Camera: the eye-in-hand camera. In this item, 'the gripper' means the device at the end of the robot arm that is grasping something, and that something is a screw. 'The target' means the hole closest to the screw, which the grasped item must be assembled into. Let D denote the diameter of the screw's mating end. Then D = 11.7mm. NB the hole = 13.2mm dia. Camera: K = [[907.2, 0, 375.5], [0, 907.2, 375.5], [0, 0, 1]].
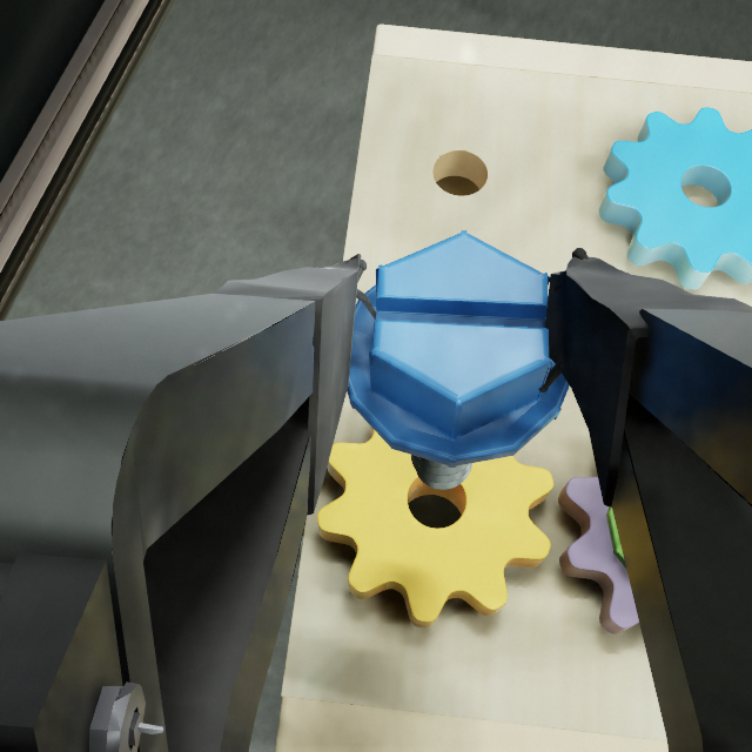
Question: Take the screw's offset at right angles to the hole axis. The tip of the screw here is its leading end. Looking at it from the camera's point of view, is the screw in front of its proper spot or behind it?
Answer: front
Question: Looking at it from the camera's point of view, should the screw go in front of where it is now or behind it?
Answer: behind
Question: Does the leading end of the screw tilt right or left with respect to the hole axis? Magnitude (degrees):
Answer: 3° right
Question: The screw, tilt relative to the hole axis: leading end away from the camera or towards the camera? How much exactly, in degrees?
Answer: 1° towards
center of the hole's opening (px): (436, 499)
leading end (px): (443, 464)
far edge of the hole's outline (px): (444, 472)
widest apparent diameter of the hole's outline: 59 px
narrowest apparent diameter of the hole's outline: 56 px
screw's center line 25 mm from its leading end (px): (450, 412)
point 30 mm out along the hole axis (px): (449, 456)
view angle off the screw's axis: 20°
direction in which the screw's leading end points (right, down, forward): [0.02, 0.43, 0.90]
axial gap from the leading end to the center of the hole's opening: 0.034 m
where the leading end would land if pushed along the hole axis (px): (429, 512)
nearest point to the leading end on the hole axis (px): (452, 449)
